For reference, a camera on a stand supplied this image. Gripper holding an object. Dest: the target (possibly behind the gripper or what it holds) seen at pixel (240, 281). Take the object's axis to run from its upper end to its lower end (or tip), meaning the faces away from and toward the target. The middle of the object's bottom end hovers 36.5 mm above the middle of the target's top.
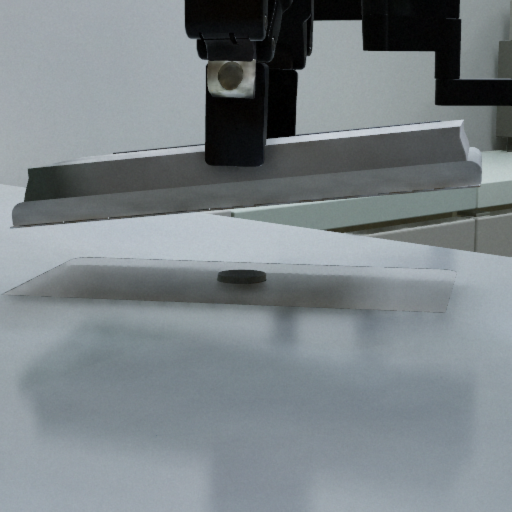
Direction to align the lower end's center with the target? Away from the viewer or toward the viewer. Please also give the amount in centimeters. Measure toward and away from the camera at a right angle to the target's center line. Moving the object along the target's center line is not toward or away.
Can't tell exactly from this view: somewhere between 0.2 cm toward and 0.8 cm away. A closer look or another angle would help.

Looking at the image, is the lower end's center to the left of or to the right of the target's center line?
Right

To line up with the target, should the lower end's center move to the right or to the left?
Left

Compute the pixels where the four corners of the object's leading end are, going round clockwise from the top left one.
[6, 229], [87, 202], [480, 166], [486, 186]

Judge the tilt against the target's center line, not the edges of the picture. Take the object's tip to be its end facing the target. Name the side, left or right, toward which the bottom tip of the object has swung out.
right

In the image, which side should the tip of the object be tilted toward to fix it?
Left

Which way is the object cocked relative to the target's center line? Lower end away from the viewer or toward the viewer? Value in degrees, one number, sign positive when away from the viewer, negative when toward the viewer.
-2

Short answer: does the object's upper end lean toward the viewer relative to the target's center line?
No

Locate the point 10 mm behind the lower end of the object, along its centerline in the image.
[258, 171]

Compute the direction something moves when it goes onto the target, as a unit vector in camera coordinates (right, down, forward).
[0.00, 0.99, 0.16]

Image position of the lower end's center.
[260, 195]

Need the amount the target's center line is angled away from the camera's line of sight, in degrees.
79 deg

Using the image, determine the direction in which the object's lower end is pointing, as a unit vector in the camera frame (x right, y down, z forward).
[0.10, 0.99, 0.13]

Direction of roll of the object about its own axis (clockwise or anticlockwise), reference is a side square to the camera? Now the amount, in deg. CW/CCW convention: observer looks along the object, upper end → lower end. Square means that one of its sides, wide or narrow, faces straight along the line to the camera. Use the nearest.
Clockwise, 10 deg

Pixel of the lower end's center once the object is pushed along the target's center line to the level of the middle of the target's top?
[260, 284]

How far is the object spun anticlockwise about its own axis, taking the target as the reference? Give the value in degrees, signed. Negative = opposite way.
+2

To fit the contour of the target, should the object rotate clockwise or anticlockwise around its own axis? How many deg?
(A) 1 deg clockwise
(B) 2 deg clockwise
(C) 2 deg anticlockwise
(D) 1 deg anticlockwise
B

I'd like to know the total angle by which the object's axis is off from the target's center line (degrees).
6 deg
